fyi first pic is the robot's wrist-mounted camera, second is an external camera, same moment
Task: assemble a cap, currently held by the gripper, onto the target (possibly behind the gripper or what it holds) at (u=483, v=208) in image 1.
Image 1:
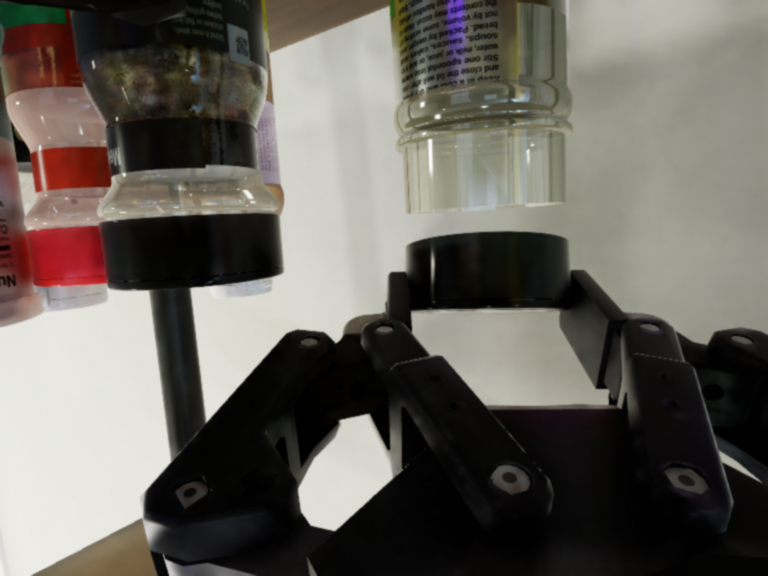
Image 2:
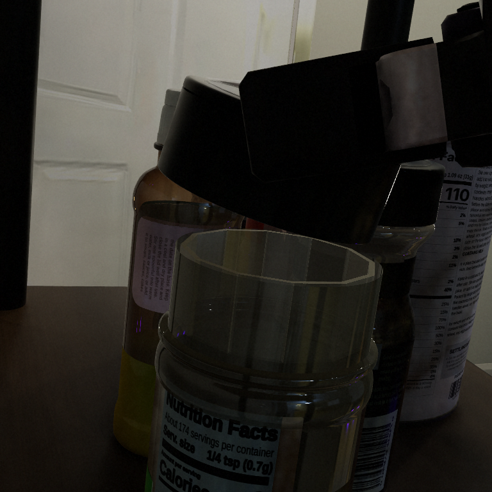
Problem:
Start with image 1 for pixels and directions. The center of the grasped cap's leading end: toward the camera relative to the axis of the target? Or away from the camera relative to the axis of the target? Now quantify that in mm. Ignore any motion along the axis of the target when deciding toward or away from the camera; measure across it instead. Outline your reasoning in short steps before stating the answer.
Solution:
Image 1: leading end at [484, 246], target at [483, 208]
Image 2: leading end at [265, 200], target at [279, 253]
Let g be the gap along the axis, d the offset away from image 1's camera, and s the offset to the right in image 1
s ≈ -0.3 mm
In image 1 it looks 12.7 mm out along the axis: 1.0 g + 0.02 d = 12.7
In image 2 it looks -5.0 mm across the axis (right is positive): -1.0 d - 0.02 s = -5.0
Solving: g = 12.6 mm, d = 5.0 mm
Final answer: Away, 5.0 mm
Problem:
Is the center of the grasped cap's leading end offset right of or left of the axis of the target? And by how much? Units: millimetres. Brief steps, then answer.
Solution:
Leading end at [484, 246], target at [483, 208]
Gap along the axis ≈ 12.6 mm
Pushed straight on, it lands at [482, 209]
Its miss has a component of 0.8 px left
Scale that way ≈ 3.08 px/mm
Offset = 0.8 / 3.08 = 0.3 mm
Final answer: Left, 0.3 mm
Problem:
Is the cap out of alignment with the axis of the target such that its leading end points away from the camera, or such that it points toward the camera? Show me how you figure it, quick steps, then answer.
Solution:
If it were straight, the cap would be seen about 93° from end-on
It's seen about 81° from end-on
Its back end leans 93 - 81 = 12° toward the camera, so its leading end points away from the camera
Final answer: Away
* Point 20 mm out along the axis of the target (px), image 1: [485, 269]
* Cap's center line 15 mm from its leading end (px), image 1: [485, 290]
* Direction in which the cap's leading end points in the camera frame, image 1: [-0.01, -1.00, 0.08]
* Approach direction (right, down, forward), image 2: [-0.12, 0.96, 0.24]
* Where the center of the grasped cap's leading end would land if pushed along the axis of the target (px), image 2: [258, 250]
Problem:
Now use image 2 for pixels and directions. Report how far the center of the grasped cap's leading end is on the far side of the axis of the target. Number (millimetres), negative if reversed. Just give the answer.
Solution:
+0.4
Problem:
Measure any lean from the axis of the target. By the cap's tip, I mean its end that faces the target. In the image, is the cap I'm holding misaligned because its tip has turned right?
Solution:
No
